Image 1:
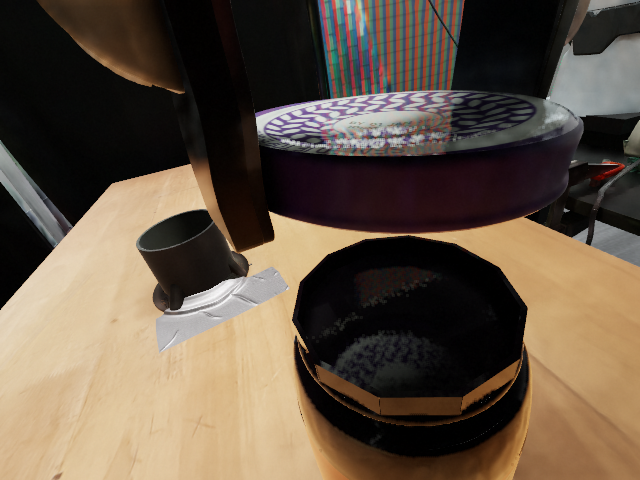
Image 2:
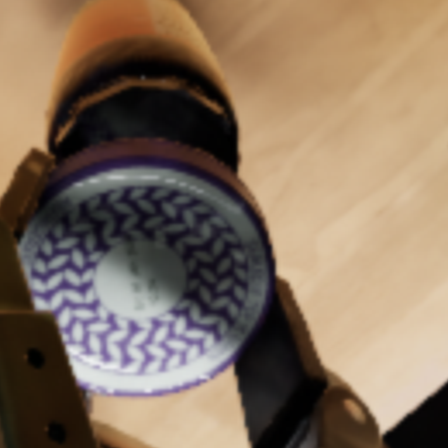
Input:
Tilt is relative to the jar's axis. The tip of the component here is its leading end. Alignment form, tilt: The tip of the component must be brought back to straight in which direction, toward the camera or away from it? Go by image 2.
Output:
The tip must be brought back 5.4° toward the camera.

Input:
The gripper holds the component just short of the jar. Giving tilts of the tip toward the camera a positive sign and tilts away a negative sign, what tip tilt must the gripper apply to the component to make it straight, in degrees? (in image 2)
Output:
+5.4°

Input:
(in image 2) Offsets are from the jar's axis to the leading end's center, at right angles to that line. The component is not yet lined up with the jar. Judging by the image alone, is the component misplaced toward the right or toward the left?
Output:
Toward the left

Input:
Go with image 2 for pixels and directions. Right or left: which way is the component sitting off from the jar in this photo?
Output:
left

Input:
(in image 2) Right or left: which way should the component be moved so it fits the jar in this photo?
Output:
right

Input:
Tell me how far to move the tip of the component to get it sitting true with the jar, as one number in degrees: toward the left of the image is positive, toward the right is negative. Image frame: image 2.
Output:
2.6°

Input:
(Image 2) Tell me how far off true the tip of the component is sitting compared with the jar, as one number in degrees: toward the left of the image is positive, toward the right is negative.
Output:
-2.6°

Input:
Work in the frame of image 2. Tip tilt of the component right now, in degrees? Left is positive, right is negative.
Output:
-2.6°

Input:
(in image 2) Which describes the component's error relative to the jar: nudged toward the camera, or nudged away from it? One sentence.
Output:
It's nudged away from the camera.

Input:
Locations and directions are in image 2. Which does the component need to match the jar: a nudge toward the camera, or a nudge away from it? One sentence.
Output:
It needs a nudge toward the camera.
